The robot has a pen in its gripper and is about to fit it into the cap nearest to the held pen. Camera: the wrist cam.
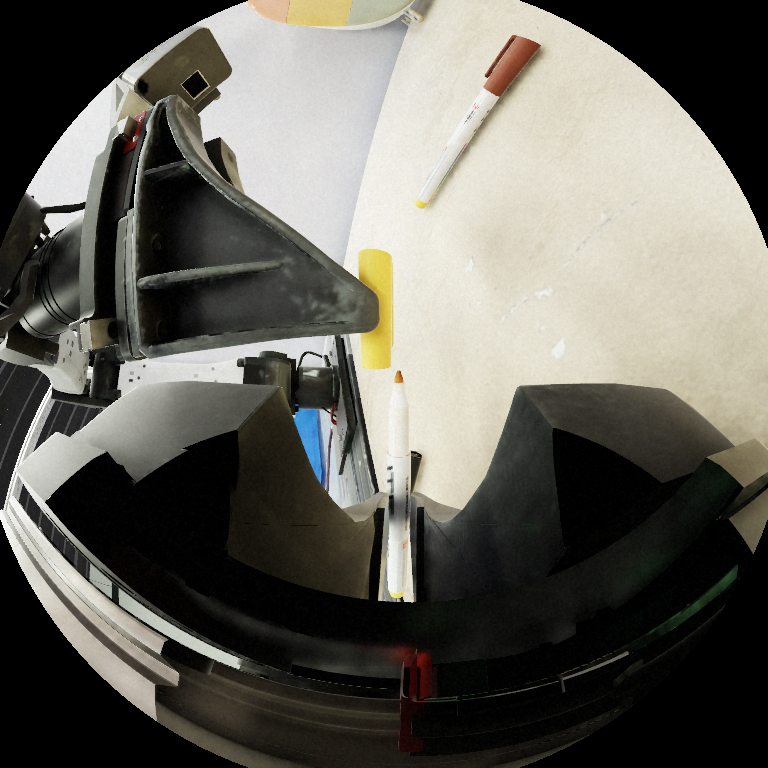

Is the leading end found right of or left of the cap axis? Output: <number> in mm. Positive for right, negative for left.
+8.2

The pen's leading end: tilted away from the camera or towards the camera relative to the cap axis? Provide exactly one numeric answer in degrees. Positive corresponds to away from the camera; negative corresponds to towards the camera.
+1

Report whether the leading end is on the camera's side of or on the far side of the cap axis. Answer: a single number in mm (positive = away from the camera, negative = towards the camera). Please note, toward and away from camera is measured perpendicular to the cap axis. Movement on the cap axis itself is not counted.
+1.5

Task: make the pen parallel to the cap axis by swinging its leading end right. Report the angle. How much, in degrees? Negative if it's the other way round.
0
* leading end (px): (398, 370)
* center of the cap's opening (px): (376, 366)
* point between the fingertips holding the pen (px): (399, 489)
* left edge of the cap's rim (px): (363, 366)
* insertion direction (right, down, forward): [-0.01, -0.97, -0.25]
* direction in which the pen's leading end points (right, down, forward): [-0.02, -0.97, -0.24]
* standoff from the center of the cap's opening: 1.8 mm
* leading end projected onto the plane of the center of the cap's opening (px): (398, 365)
